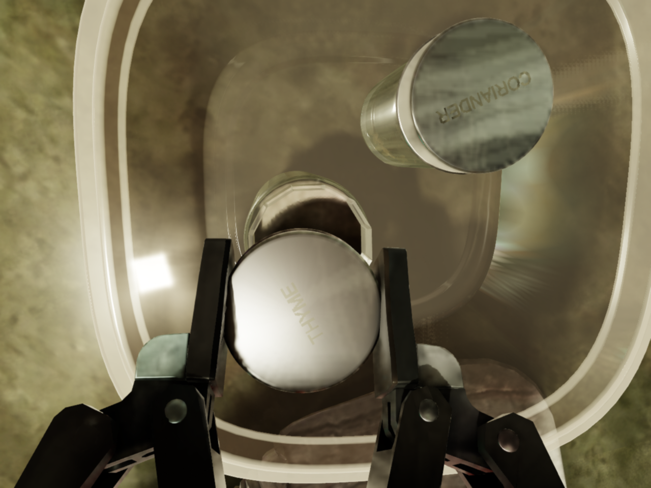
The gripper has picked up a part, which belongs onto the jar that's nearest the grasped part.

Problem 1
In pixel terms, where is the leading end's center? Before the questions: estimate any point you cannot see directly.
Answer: (301,304)
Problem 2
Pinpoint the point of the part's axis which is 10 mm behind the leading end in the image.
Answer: (302,310)
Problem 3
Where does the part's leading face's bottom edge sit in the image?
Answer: (302,379)
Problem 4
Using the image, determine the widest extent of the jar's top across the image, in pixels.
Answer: 125 px
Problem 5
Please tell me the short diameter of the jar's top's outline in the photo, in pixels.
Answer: 122 px
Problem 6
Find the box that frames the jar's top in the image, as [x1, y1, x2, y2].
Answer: [247, 185, 372, 308]
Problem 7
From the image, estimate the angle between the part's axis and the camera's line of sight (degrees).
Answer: 10 degrees
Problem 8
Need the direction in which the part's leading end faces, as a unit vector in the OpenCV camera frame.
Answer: [-0.08, -0.05, 1.00]
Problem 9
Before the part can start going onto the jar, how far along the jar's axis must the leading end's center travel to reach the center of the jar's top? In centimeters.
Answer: Hard to tell when looking along the axis: roughly 0.00 to 1.40 cm. A side view would help.
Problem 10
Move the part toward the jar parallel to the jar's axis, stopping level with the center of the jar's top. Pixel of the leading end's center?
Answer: (300,300)
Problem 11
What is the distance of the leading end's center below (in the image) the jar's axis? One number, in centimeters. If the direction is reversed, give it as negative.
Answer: +1.60
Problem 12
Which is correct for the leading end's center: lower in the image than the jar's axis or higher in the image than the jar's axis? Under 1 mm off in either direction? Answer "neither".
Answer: Lower
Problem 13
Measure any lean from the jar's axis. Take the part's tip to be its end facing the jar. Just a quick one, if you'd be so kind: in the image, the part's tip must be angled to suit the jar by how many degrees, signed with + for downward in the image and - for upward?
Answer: -7°
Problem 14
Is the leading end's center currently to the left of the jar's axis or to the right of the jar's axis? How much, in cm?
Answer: Left, 0.33 cm
